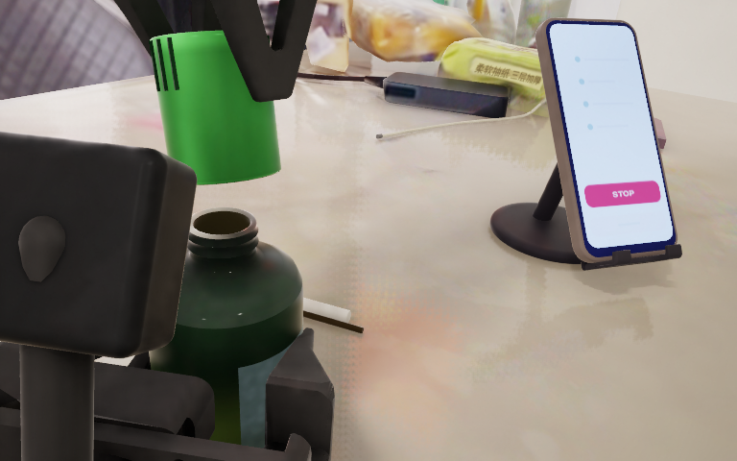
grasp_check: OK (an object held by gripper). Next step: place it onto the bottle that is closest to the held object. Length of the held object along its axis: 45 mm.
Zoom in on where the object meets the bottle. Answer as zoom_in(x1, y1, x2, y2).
zoom_in(20, 0, 360, 340)
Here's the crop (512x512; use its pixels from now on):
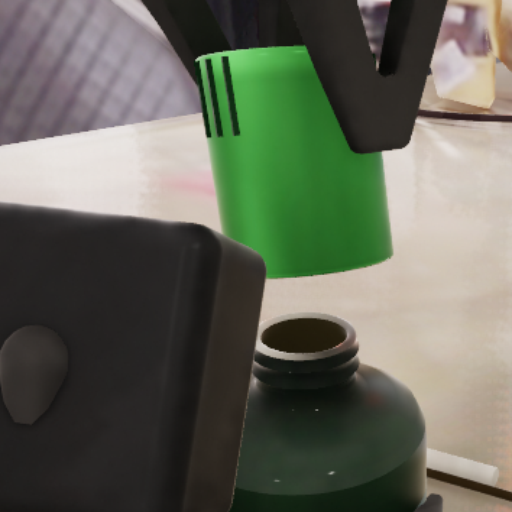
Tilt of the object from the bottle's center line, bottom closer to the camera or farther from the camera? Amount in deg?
Closer, 14°
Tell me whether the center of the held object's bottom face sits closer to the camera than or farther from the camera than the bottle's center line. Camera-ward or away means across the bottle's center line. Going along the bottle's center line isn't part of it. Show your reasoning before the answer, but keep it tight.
Bottom at [312, 263], bottle at [304, 332]
Gap along the axis ≈ 21.1 mm
Pushed straight on, it lands at [316, 346]
Its miss has a component of 14.6 px closer to the camera
Scale that way ≈ 1.87 px/mm
Offset = 14.6 / 1.87 = 7.8 mm
=> Closer
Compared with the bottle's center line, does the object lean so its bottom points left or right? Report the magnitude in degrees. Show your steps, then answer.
Bottom at [312, 263]
30 mm back along its center line: [294, 127]
If it were straight, that would be at [307, 130]
The difference has a component of 12.9 px left
At about 4.82 px/mm, that's 12.9 / 4.82 = 2.7 mm
Its upper end leans asin(2.7 / 30) = 5° that way, so its bottom points right
=> Right, 5°
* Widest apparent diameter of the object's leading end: 166 px
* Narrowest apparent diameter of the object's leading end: 23 px
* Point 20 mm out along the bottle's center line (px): [300, 255]
